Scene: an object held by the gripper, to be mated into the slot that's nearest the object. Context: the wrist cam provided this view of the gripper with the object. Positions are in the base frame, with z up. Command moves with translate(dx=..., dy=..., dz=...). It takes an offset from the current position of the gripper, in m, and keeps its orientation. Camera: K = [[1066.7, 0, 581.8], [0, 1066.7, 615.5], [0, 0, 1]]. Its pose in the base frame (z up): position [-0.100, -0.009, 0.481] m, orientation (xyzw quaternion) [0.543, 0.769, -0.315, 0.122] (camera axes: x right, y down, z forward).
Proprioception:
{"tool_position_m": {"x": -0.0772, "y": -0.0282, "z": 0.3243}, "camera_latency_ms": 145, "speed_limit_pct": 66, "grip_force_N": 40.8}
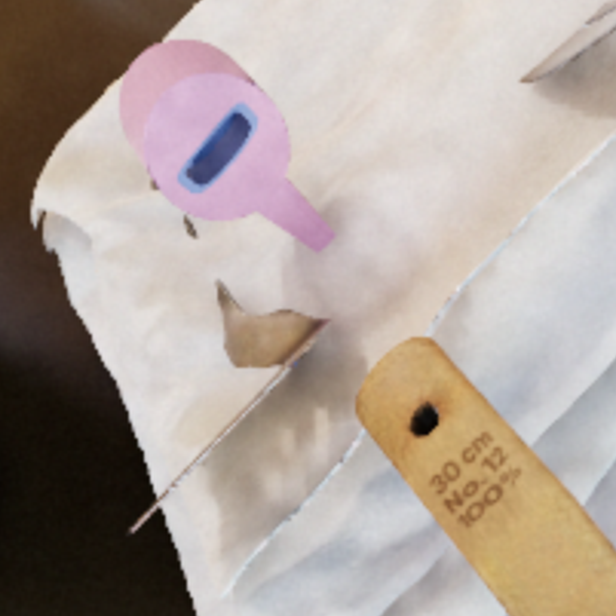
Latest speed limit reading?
66%
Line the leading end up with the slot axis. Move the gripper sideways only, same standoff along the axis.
translate(dx=-0.0001, dy=0.0000, dz=0.0004)
